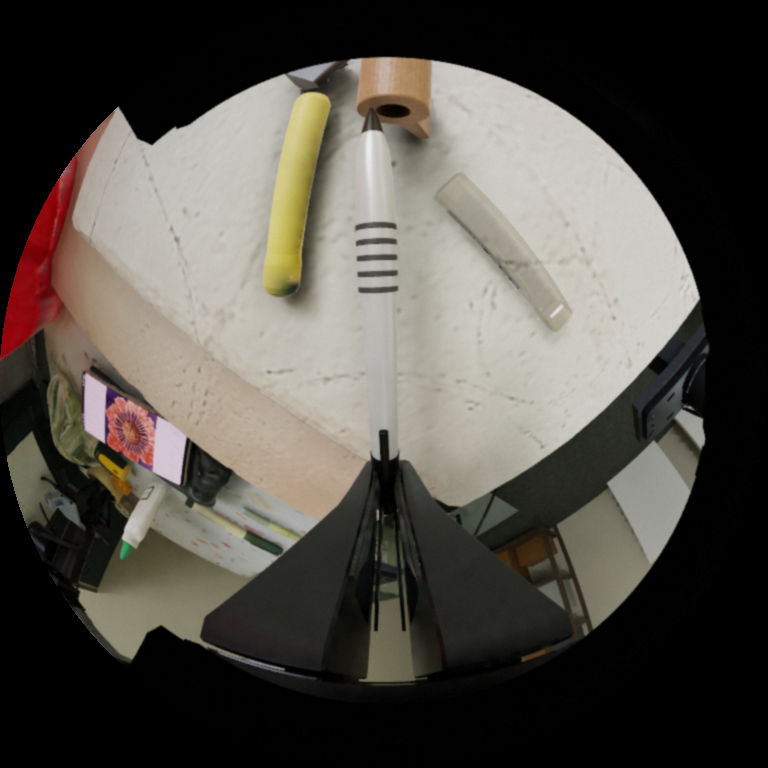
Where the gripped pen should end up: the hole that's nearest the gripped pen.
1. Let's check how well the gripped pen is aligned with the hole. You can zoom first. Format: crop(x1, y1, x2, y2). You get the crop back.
crop(300, 60, 440, 200)
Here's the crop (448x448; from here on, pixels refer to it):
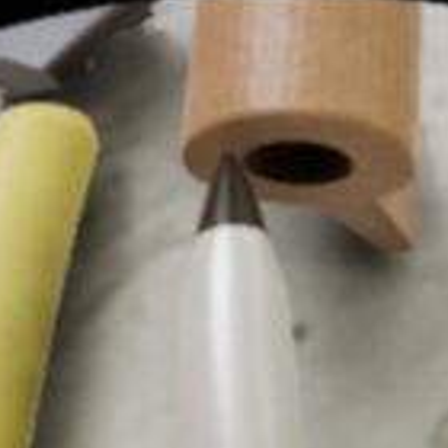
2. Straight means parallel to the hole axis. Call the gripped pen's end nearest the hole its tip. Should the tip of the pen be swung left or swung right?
It should be swung right.
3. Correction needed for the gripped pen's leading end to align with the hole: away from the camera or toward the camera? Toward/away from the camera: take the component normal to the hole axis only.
away
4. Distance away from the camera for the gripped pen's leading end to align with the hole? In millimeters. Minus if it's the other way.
5
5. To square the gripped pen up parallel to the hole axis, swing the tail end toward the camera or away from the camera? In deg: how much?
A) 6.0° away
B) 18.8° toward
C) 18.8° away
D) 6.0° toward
A
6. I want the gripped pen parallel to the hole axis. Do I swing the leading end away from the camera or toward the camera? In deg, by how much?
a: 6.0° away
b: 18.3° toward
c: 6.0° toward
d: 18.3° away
c
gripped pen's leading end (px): (228, 153)
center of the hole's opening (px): (298, 164)
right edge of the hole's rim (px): (353, 169)
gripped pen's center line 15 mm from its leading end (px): (233, 291)
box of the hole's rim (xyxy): [242, 141, 354, 184]
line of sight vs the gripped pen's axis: 56.0°
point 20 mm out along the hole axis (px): (285, 350)
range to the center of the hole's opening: 8.9 cm
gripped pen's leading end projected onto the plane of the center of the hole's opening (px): (229, 138)
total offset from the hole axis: 8 mm
